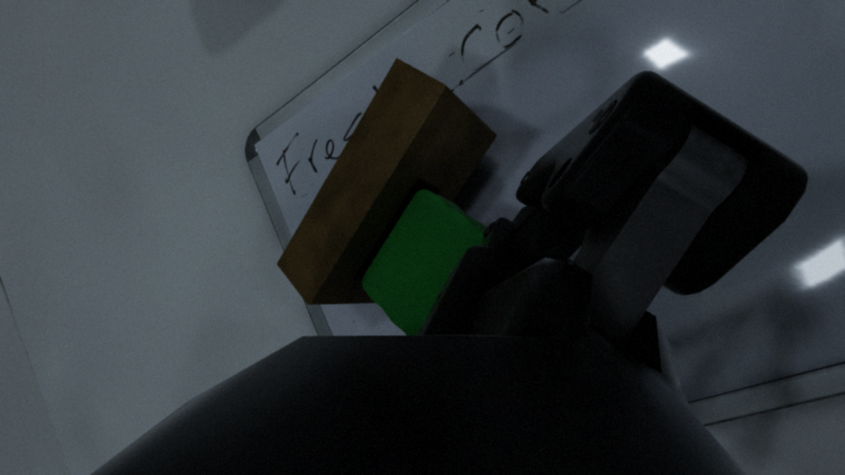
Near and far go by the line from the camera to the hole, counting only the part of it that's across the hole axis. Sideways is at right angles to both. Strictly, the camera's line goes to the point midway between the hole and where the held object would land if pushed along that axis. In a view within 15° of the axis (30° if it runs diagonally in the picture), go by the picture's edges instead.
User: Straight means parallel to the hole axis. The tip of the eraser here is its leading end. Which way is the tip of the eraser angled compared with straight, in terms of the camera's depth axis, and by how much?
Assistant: Away from the camera, 4°

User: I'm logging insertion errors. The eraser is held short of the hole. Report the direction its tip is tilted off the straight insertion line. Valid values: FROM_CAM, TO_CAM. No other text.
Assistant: FROM_CAM

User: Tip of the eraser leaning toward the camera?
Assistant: No
